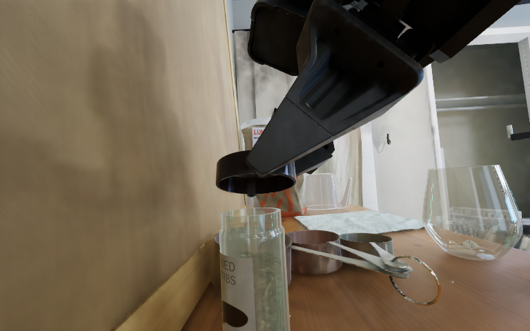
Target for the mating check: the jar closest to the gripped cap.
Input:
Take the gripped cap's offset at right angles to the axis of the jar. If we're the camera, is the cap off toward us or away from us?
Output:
toward us
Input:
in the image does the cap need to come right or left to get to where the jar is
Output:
left
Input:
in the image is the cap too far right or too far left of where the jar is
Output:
too far right
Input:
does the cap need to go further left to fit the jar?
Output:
yes
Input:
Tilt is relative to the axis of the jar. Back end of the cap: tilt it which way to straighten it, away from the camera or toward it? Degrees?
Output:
Toward the camera, 16°
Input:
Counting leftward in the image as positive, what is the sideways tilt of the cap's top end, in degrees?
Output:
-2°
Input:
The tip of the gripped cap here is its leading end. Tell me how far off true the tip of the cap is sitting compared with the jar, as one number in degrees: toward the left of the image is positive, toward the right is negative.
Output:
2°
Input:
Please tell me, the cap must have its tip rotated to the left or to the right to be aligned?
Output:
To the right.
